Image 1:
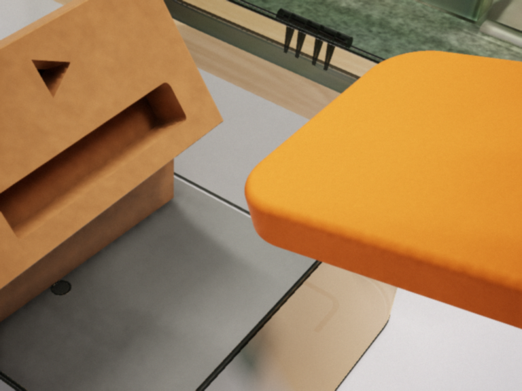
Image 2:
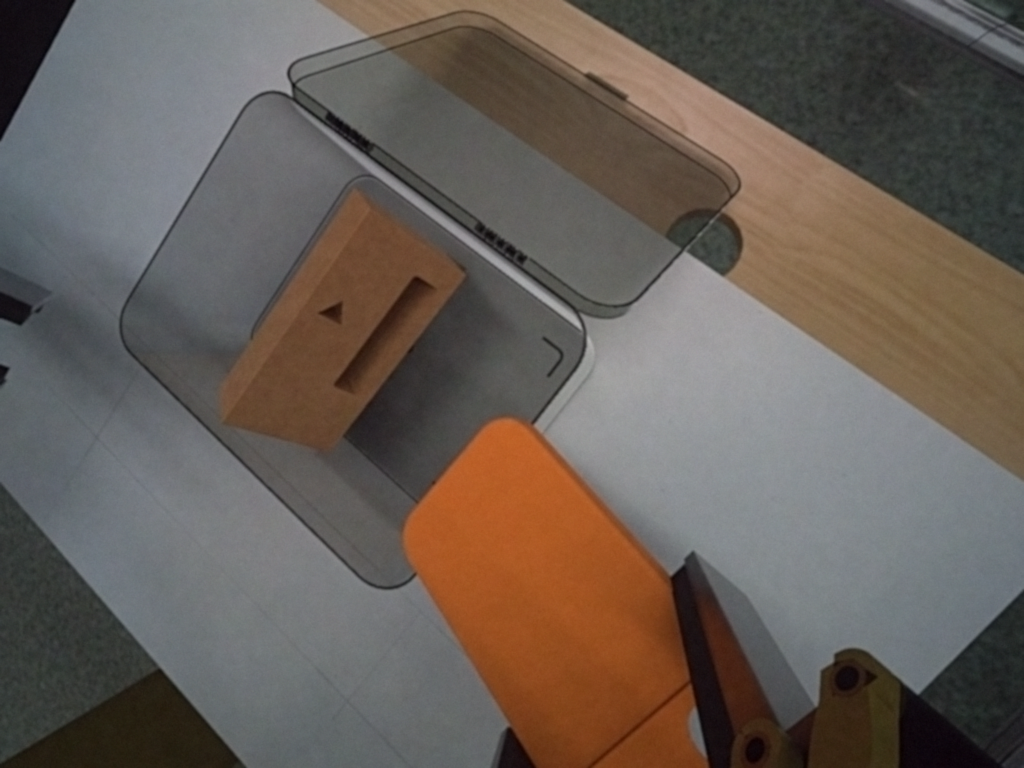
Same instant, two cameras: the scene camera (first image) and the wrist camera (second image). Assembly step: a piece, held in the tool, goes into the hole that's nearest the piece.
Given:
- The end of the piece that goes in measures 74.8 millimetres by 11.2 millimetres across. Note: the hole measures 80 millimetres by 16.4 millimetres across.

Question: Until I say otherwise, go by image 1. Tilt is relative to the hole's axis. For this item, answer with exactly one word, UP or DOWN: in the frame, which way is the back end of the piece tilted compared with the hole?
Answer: DOWN

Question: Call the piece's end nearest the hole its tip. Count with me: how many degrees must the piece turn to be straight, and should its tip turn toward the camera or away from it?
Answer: 7 degrees, away from the camera.
